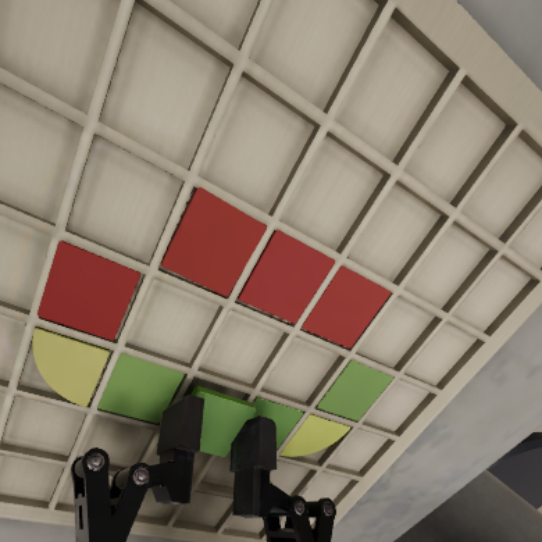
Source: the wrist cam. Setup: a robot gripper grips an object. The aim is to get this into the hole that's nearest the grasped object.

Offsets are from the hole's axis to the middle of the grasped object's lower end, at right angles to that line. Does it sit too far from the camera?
No.
